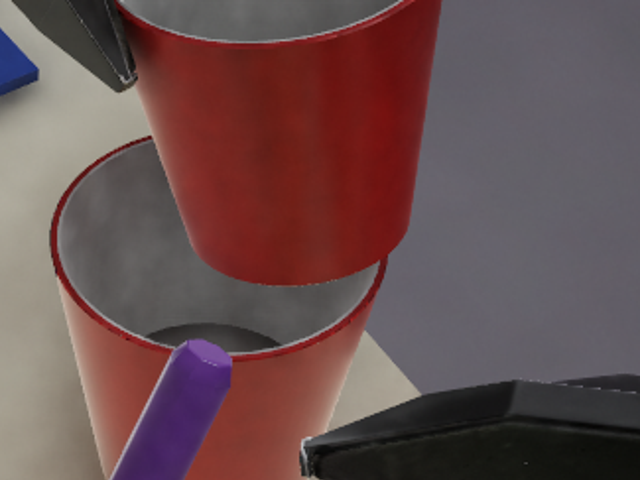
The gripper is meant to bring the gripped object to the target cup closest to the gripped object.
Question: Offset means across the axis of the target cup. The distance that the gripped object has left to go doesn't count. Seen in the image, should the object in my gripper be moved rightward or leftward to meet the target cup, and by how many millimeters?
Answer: Leftward, 12.5 mm

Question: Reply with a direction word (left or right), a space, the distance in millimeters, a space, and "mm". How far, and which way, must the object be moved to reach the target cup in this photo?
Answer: left 12.5 mm

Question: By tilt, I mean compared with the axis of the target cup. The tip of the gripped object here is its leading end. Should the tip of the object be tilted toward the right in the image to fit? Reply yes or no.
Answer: no

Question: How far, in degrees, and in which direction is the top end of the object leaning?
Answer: 8° to the left

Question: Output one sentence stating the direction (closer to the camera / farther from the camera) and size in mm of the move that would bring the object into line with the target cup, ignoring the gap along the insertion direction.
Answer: Move it 1.7 mm farther from the camera.

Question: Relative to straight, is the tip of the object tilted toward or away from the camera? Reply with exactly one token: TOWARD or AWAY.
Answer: TOWARD

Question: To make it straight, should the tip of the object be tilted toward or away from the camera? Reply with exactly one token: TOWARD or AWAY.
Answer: AWAY
